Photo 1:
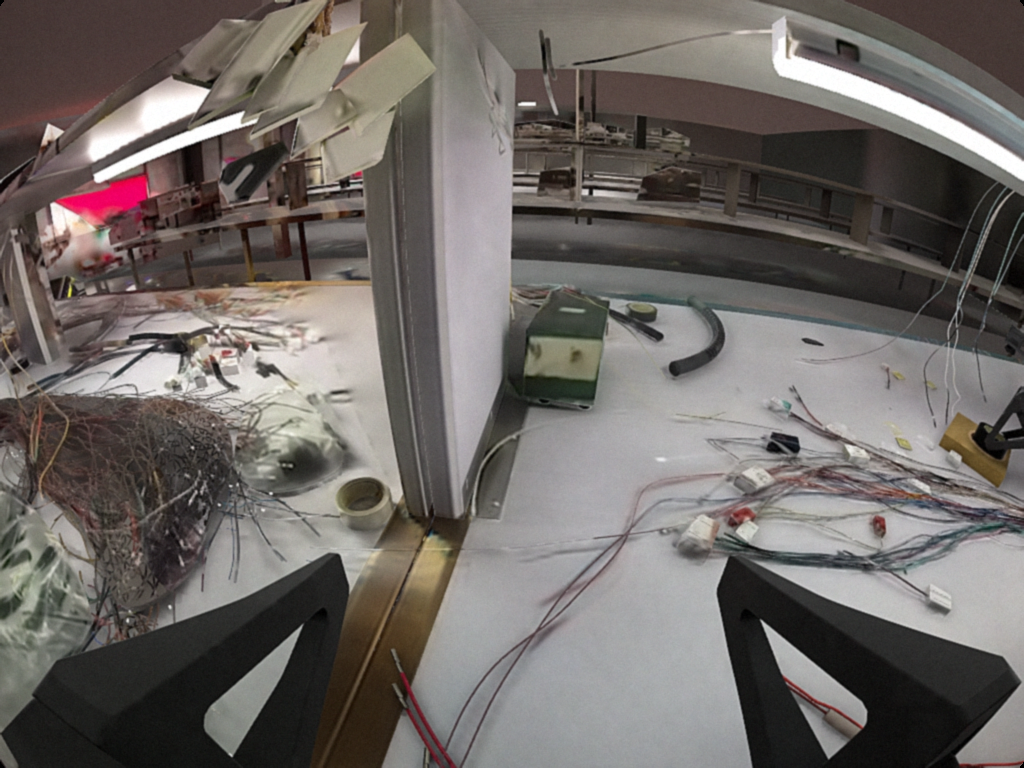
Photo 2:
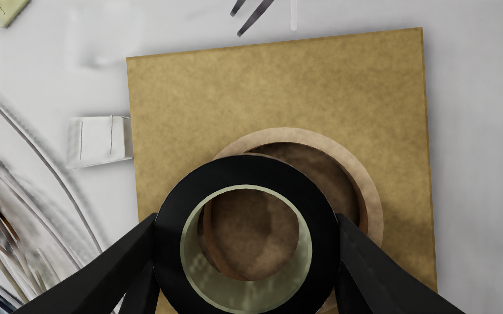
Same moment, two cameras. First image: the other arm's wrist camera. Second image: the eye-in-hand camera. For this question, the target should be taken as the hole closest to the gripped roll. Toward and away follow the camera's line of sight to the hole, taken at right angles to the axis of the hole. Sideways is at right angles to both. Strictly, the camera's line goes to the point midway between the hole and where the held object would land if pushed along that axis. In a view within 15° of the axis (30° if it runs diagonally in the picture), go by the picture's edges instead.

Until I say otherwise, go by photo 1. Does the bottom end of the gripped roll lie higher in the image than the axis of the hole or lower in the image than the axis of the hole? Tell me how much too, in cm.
Lower, 0.22 cm
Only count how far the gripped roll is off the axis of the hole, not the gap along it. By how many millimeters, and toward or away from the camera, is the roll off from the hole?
12.9 mm toward the camera.
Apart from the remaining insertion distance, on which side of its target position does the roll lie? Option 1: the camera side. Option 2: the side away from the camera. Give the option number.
1
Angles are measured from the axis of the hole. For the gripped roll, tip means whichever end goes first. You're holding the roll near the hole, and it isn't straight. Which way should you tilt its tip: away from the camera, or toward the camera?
away
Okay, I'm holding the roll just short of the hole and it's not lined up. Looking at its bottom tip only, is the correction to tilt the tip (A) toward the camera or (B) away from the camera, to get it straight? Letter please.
B
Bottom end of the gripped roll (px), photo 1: [988, 447]
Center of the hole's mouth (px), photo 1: [987, 445]
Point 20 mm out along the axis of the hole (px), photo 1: [993, 432]
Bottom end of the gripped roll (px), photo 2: [248, 231]
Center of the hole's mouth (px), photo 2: [283, 223]
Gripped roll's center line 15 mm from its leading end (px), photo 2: [246, 244]
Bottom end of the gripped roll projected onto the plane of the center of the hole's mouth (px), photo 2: [248, 229]
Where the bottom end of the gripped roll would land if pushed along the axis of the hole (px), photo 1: [987, 448]
